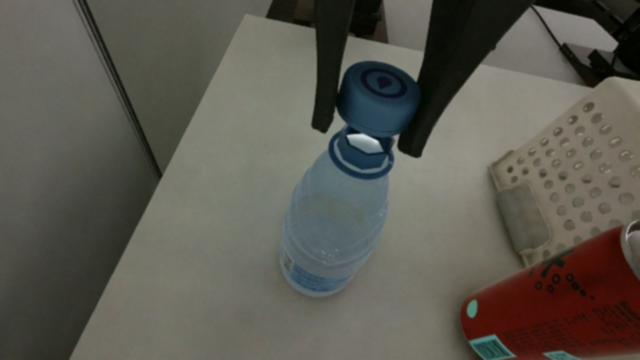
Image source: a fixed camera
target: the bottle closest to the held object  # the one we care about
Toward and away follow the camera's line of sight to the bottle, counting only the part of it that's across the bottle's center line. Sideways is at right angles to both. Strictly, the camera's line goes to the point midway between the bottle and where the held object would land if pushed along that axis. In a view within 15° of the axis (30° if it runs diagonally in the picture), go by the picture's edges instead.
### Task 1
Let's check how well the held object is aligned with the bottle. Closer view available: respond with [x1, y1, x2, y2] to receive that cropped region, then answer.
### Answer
[290, 70, 440, 220]
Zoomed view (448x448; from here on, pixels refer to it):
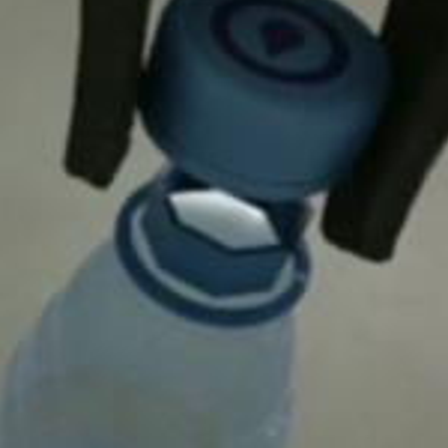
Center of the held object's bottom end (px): [246, 119]
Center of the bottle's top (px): [235, 194]
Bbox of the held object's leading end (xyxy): [136, 48, 355, 201]
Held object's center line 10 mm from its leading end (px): [271, 59]
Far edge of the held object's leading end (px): [272, 59]
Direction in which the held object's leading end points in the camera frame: [-0.17, 0.58, 0.79]
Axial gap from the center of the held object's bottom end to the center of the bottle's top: 1.50 cm
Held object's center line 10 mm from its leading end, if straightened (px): [271, 59]
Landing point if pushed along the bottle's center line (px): [215, 196]
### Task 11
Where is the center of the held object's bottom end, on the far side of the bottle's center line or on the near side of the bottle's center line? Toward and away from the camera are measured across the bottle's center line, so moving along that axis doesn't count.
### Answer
Near side
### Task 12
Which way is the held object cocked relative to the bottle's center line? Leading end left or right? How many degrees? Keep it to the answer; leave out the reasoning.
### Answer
0 degrees
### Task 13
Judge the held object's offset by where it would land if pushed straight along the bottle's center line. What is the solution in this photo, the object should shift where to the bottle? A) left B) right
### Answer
B
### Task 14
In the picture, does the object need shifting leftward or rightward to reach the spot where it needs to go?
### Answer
It needs shifting rightward.
